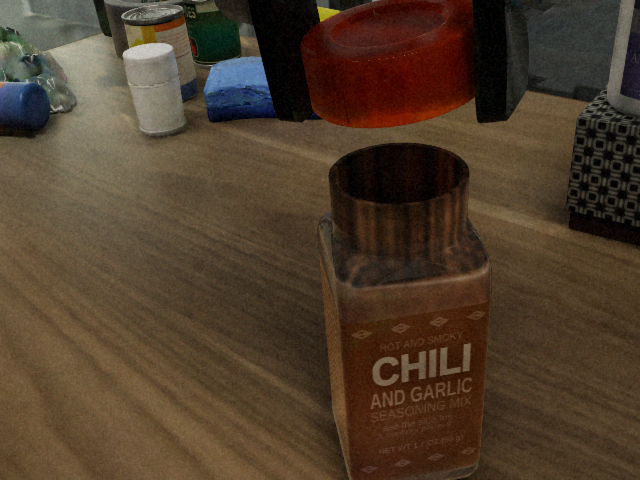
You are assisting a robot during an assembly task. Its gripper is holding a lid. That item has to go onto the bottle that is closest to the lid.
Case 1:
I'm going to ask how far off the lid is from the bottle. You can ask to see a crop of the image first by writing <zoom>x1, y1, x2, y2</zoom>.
<zoom>270, 0, 530, 260</zoom>
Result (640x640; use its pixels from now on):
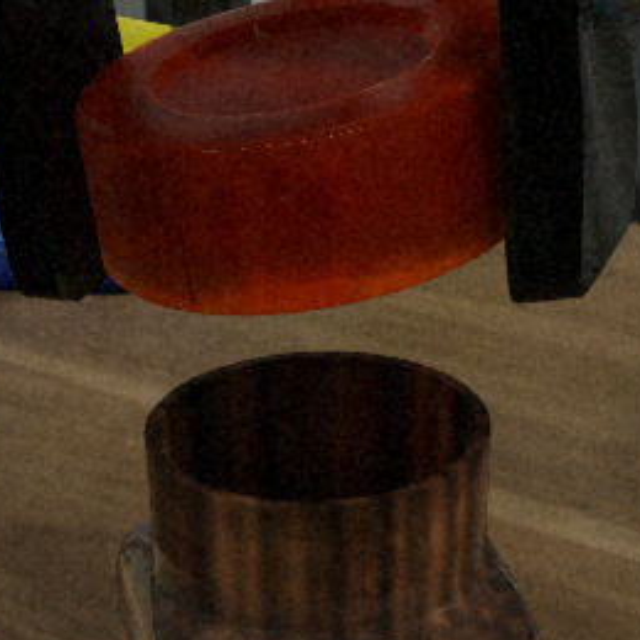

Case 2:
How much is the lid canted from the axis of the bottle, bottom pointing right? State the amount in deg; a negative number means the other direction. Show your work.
Bottom at [316, 214]
10 mm back along its center line: [301, 119]
If it were straight, that would be at [314, 116]
The difference has a component of 13.0 px left
At about 10.25 px/mm, that's 13.0 / 10.25 = 1.3 mm
Its back end leans asin(1.3 / 10) = 7° that way, so its bottom points right
Answer: +7

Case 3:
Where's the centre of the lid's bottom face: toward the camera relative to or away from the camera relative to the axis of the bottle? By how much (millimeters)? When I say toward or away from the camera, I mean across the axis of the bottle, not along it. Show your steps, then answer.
Bottom at [316, 214], bottle at [315, 422]
Gap along the axis ≈ 22.8 mm
Pushed straight on, it lands at [320, 415]
Its miss has a component of 7.1 px away from the camera
Scale that way ≈ 4.21 px/mm
Offset = 7.1 / 4.21 = 1.7 mm
Answer: away, 1.7 mm

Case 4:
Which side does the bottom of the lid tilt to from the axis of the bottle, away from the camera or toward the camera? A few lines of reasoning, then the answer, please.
If it were straight, the lid would be seen about 70° from end-on
It's seen about 67° from end-on
Its back end leans 70 - 67 = 3° toward the camera, so its bottom points away from the camera
Answer: away

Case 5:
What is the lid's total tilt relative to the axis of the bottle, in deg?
8°

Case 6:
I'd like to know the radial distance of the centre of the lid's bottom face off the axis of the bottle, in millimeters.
1.8 mm
